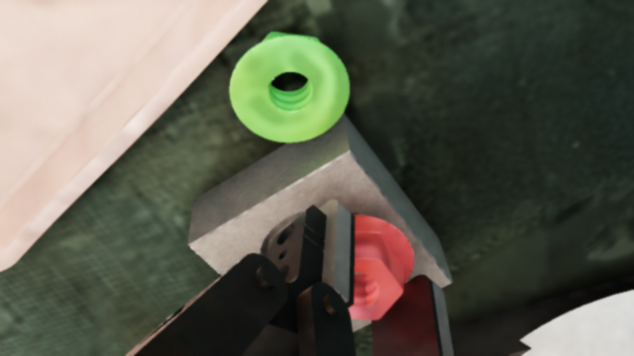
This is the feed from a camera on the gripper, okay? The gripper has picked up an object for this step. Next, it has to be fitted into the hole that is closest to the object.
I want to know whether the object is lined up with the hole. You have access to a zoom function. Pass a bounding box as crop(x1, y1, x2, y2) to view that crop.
crop(190, 46, 500, 356)
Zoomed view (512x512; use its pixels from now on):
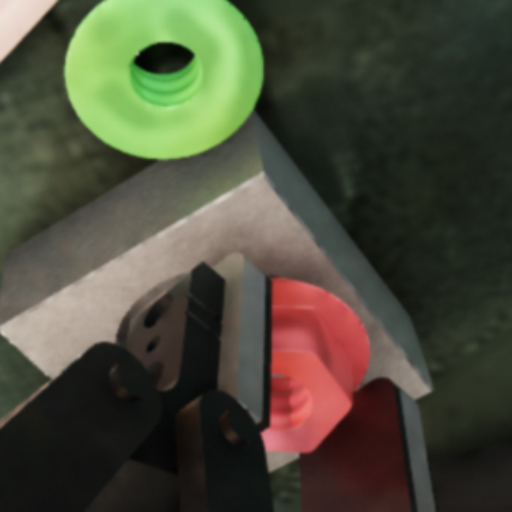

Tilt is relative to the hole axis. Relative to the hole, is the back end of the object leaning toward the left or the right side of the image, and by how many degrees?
Toward the left side, 9 degrees

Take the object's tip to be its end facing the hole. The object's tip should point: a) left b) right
a

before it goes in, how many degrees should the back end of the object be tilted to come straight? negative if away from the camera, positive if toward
-2°

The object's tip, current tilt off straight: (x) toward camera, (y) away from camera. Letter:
y

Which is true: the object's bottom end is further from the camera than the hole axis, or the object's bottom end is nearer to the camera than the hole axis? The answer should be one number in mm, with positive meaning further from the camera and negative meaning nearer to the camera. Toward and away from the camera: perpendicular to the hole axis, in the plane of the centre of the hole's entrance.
-6.5

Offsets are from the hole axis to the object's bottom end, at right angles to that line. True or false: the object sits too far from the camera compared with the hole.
False

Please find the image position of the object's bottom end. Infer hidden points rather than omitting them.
(275, 350)

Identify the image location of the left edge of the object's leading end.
(182, 354)

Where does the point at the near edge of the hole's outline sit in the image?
(205, 268)

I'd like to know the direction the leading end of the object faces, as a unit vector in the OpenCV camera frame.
[0.08, -0.57, 0.81]

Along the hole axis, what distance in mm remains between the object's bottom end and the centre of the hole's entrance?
9.5 mm

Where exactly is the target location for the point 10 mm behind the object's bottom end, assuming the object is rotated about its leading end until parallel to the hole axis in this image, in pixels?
(282, 390)

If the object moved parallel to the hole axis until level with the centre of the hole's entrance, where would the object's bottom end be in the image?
(268, 315)
